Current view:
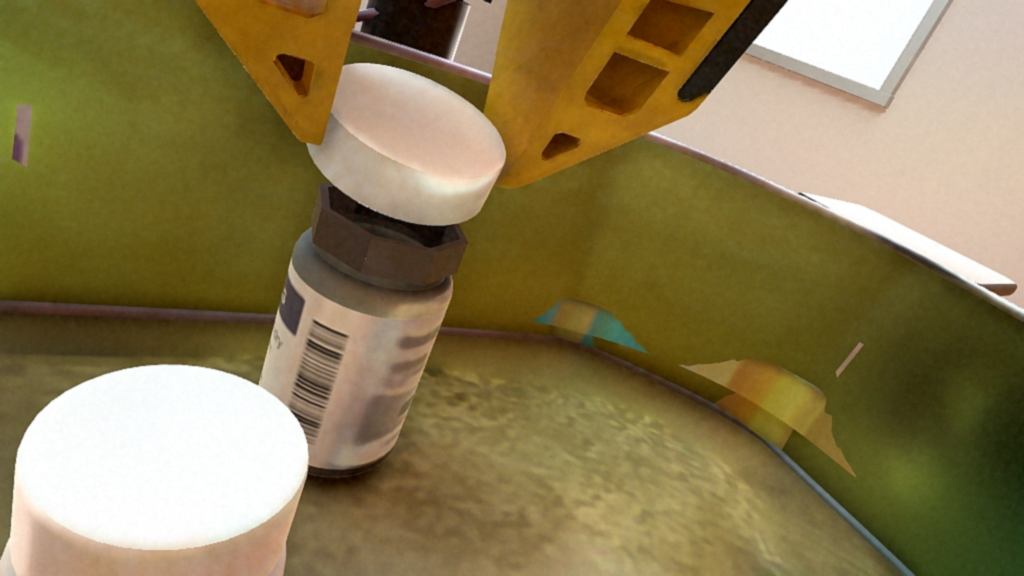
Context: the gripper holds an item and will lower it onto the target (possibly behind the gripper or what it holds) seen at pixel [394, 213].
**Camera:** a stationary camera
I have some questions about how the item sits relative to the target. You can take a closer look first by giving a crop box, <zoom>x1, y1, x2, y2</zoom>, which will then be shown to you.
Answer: <zoom>260, 0, 560, 300</zoom>
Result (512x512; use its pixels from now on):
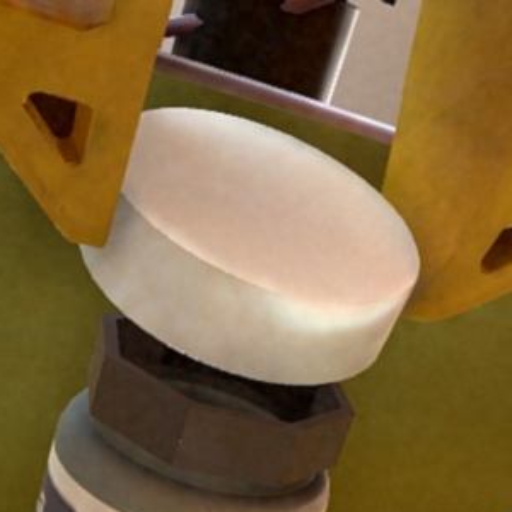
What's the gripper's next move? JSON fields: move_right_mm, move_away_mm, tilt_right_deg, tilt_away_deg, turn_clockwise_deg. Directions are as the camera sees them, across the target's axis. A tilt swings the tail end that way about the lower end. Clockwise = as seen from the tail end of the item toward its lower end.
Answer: {"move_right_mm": 1.7, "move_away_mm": -5.5, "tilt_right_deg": -4, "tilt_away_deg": 14, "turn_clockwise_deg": 0}
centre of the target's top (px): (230, 364)
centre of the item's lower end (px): (238, 283)
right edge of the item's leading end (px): (381, 342)
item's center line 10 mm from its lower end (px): (270, 203)
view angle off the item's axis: 59.5°
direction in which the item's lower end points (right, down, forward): [-0.43, 0.69, 0.58]
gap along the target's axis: 0.0069 m
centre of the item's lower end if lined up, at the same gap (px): (249, 303)
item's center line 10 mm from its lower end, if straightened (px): (266, 193)
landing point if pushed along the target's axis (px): (219, 341)
